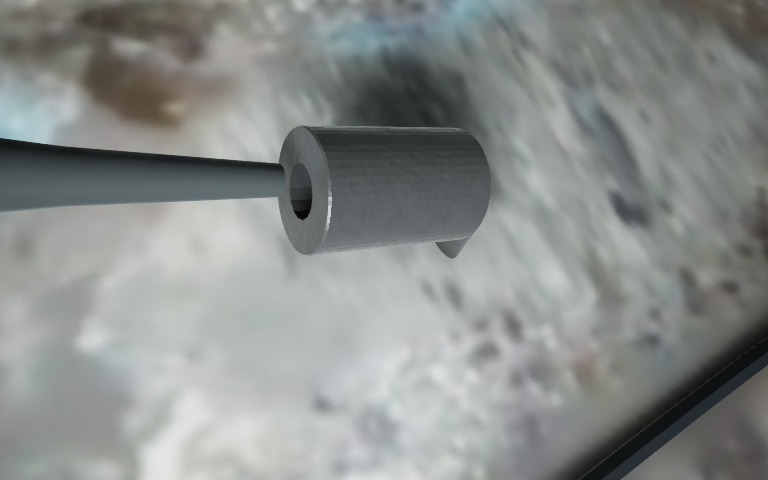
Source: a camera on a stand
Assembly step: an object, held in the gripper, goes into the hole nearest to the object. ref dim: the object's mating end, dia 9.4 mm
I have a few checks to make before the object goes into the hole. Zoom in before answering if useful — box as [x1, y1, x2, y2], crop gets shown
[100, 50, 380, 330]
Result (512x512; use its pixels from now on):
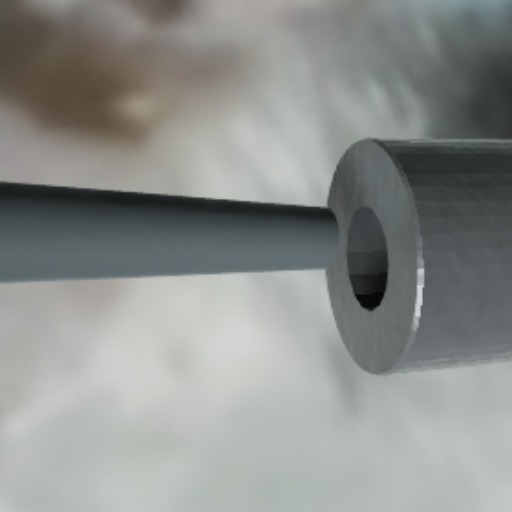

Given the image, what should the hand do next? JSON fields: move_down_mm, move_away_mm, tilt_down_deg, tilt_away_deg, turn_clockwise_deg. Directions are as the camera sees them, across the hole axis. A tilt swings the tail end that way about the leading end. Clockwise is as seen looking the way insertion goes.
{"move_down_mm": 2.8, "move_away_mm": 3.2, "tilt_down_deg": 3, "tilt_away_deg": 4, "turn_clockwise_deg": 0}
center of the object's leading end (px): x=325, y=238
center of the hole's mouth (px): x=366, y=258
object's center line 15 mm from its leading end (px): x=204, y=236
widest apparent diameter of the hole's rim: 104 px
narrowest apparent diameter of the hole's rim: 41 px
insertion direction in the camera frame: [0.85, -0.09, 0.51]
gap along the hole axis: 6.6 mm
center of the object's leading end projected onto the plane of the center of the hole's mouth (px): x=375, y=236
